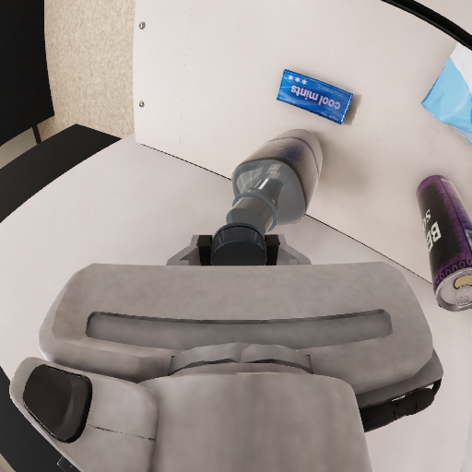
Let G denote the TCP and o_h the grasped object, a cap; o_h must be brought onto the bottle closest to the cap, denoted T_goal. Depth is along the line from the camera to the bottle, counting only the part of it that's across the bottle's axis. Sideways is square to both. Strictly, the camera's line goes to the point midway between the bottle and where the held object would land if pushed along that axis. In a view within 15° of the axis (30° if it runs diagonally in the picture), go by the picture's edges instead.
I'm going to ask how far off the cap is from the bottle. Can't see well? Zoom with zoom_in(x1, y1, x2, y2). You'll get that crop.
zoom_in(180, 190, 290, 300)
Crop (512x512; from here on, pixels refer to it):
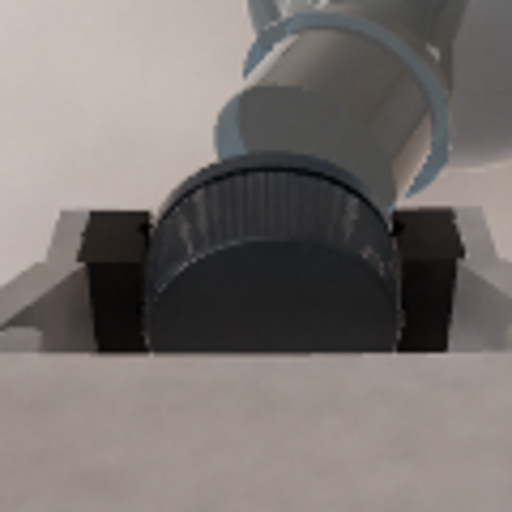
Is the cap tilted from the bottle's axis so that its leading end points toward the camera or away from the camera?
away
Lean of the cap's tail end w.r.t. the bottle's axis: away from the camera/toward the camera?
toward
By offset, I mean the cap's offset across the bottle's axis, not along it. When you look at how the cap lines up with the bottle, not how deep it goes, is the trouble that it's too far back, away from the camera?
Yes
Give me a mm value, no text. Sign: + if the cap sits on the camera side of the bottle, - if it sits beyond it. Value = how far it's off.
-6.6
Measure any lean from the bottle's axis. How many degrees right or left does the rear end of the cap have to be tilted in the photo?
22° left.
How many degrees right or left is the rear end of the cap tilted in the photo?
22° right.
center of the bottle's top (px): [302, 169]
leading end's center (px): [271, 251]
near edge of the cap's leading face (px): [321, 159]
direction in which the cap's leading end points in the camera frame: [0.00, -0.63, 0.77]
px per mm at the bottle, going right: 6.2
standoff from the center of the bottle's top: 12.1 mm
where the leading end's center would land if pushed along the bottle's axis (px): [304, 204]
